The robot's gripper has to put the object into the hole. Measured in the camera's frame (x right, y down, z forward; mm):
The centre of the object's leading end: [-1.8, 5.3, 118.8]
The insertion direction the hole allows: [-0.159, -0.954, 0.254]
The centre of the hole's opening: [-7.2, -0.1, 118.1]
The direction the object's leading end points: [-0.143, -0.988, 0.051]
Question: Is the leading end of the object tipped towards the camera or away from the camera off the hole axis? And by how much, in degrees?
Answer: 12 deg towards

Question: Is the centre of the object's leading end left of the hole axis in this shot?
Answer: no

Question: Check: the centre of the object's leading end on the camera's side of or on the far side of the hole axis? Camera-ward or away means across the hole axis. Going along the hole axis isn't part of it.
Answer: far side
